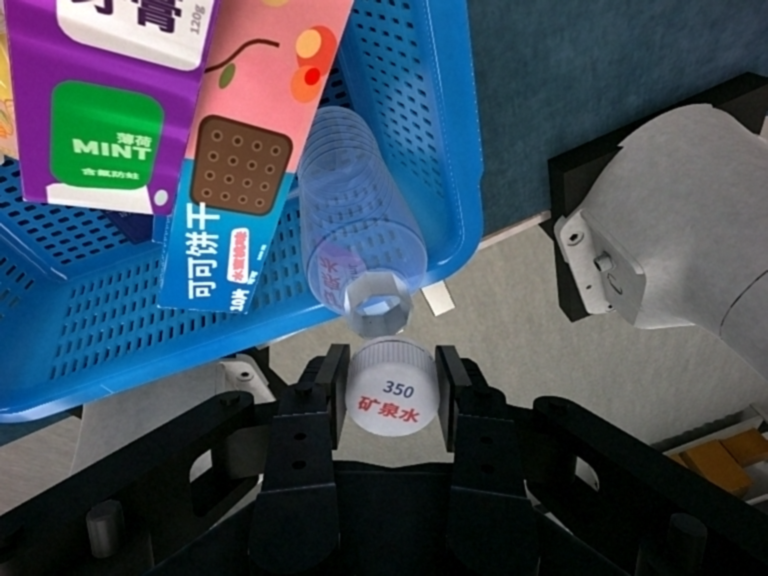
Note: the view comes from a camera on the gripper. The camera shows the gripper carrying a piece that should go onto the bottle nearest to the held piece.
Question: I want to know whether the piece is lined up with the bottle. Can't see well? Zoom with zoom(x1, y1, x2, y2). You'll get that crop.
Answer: zoom(290, 260, 490, 460)
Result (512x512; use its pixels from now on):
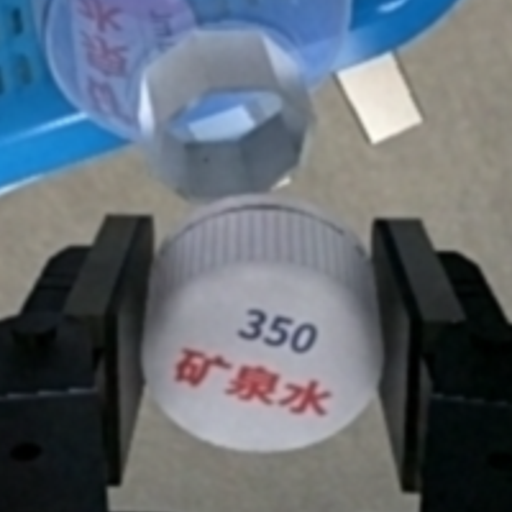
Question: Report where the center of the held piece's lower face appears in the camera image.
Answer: [261, 286]
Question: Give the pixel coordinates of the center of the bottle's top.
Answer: [234, 147]
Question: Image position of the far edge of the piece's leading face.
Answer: [280, 371]
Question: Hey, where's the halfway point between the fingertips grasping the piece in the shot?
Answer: [262, 294]
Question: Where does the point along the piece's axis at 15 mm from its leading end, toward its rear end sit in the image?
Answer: [262, 357]
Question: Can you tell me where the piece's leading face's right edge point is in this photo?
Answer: [372, 267]
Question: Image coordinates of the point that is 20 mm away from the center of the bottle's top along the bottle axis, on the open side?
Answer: [261, 246]
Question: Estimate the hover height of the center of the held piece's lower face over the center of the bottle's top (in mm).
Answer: 21 mm
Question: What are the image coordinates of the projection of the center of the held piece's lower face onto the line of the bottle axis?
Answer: [262, 250]
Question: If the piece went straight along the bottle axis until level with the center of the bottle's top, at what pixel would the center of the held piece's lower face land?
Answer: [234, 183]
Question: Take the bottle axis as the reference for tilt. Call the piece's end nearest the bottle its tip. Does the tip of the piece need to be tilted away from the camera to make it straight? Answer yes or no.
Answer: no
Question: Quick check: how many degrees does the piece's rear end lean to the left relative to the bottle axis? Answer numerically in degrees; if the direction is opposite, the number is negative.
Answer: 9
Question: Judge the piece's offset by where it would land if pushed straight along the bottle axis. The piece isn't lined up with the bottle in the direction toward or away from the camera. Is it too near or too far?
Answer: Too far
